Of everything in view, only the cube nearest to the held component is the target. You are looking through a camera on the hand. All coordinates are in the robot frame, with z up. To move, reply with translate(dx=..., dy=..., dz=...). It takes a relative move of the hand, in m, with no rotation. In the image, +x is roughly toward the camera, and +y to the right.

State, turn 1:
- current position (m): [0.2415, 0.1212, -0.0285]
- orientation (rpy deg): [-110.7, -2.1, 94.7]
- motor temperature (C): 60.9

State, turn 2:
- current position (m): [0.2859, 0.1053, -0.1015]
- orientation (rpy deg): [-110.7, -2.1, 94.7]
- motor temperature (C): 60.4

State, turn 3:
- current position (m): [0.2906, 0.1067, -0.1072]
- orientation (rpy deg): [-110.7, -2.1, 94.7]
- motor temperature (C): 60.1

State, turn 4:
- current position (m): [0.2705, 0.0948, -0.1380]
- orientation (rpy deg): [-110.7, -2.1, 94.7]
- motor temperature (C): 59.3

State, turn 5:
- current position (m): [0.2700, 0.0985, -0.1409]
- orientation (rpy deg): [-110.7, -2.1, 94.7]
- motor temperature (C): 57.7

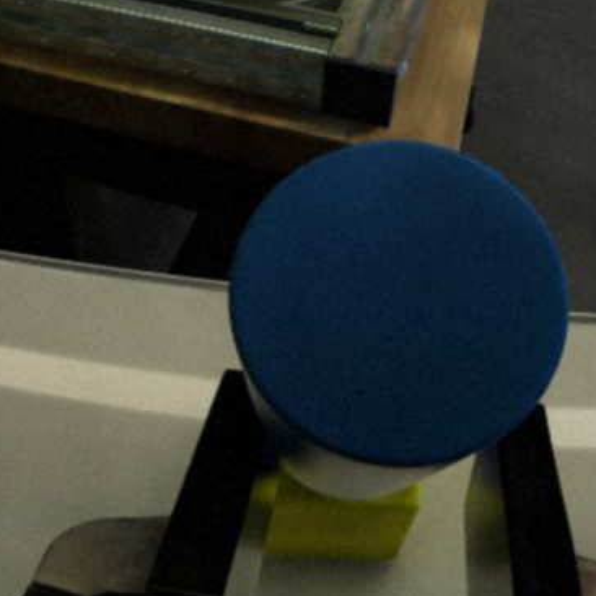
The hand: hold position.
translate(dx=0.0000, dy=0.0000, dz=0.0000)
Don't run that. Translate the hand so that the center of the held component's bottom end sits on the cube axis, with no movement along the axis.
translate(dx=0.0015, dy=-0.0032, dz=0.0000)
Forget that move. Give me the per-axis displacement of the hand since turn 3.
[-0.0206, -0.0082, -0.0337]
